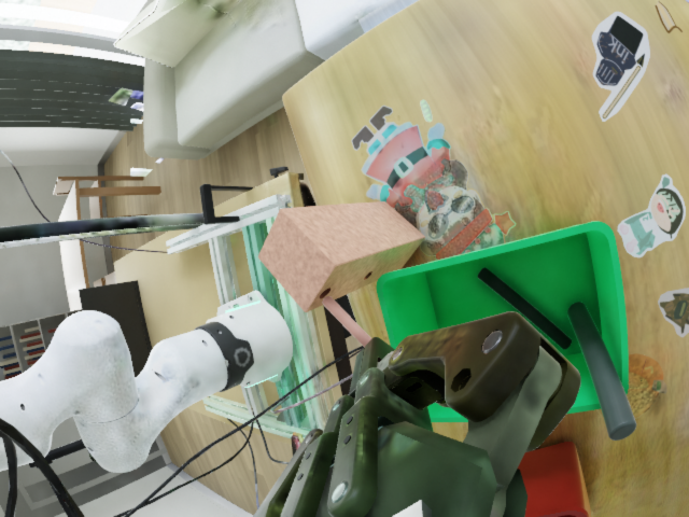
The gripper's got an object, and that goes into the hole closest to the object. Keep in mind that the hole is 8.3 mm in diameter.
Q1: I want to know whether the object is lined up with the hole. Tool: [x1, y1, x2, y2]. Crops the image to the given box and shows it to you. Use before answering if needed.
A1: [260, 260, 370, 370]
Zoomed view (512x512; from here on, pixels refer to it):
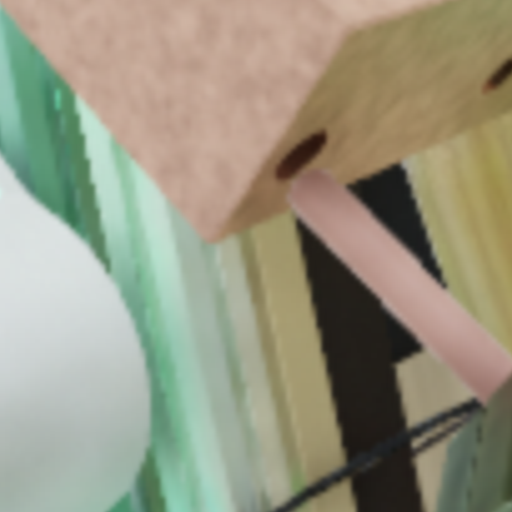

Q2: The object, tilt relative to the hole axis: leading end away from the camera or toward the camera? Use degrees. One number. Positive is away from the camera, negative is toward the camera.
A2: 1

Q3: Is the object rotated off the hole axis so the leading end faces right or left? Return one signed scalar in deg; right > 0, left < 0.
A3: -1

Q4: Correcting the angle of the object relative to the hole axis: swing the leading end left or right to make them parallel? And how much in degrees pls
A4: Right, 1°

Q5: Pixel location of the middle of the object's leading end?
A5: (300, 179)

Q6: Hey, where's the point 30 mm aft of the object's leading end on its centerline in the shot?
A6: (481, 364)

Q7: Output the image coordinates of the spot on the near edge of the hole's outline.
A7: (293, 148)

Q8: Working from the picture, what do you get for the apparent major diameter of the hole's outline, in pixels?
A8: 70 px

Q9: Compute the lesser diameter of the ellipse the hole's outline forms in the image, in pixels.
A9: 21 px

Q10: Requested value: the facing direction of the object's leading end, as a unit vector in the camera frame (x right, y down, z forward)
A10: [-0.68, -0.65, 0.35]

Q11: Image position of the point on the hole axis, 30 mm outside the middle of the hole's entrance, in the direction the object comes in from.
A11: (476, 341)

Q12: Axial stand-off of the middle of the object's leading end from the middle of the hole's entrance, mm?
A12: 2.6 mm

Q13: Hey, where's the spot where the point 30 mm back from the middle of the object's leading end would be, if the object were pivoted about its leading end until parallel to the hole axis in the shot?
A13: (478, 367)
